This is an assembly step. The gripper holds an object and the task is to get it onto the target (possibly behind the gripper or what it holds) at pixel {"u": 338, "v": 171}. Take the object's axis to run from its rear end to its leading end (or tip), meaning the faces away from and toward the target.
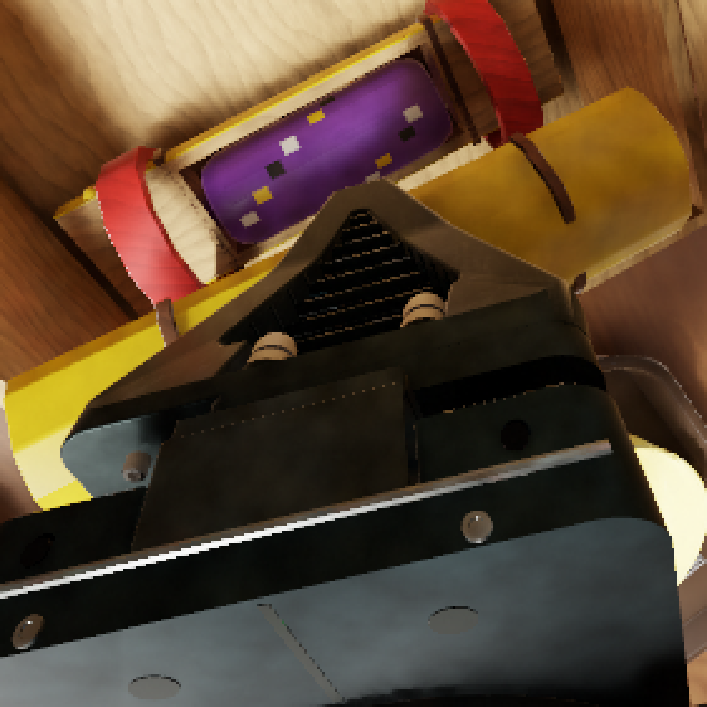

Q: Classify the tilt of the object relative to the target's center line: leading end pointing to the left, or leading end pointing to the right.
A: left
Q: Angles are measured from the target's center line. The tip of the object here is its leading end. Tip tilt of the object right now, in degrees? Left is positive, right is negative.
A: +6°
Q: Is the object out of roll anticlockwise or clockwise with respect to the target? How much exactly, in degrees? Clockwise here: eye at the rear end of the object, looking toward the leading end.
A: clockwise, 7°
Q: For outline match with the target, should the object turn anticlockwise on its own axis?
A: yes
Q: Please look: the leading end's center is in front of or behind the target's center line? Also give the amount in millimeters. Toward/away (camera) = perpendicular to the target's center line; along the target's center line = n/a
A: behind, 11.7 mm
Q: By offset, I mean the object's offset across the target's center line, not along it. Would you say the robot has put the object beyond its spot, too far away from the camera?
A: Yes
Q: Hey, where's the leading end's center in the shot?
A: (378, 285)
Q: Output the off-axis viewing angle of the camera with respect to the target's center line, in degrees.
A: 27°
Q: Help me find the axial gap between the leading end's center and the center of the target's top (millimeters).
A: 40.1 mm
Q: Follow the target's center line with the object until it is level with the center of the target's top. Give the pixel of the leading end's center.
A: (346, 206)
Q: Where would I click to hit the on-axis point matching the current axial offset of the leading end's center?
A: (370, 245)
